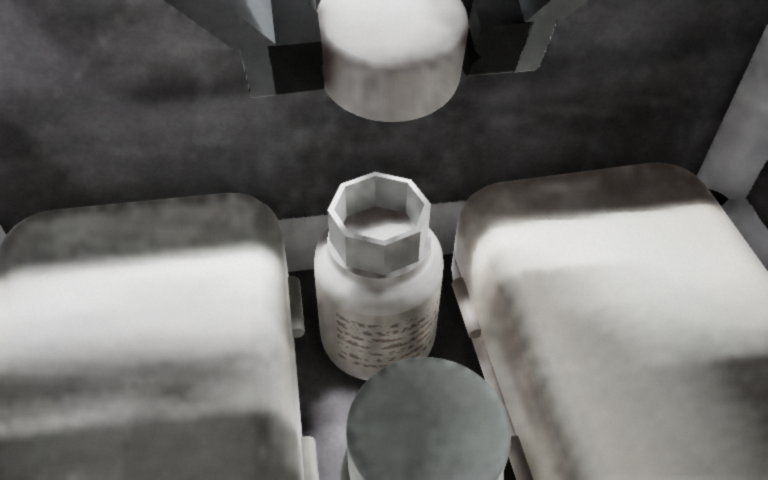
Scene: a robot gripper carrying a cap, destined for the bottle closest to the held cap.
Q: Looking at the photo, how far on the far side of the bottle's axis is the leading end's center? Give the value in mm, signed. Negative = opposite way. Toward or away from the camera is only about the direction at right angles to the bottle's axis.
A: 7.6
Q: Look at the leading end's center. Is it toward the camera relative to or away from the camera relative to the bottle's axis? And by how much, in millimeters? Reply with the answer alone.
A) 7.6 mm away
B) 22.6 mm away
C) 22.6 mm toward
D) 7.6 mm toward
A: A
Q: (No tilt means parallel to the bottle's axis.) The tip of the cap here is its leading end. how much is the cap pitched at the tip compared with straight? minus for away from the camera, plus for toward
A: -9.4°
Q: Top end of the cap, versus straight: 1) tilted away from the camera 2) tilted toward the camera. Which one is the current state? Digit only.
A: 2
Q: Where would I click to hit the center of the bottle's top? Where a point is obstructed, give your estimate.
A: (379, 206)
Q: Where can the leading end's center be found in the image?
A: (389, 69)
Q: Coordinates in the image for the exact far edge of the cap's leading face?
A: (390, 21)
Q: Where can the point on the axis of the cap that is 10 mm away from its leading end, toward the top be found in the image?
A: (391, 31)
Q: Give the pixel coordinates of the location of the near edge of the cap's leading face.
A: (388, 123)
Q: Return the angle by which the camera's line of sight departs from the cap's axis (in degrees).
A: 46.0
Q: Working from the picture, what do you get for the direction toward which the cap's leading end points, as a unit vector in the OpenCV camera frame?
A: [-0.03, 0.54, 0.84]
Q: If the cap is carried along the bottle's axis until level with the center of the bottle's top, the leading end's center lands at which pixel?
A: (387, 184)
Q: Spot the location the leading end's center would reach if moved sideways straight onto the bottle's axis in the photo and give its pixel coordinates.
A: (380, 91)
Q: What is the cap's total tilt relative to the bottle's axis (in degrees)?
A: 9.5
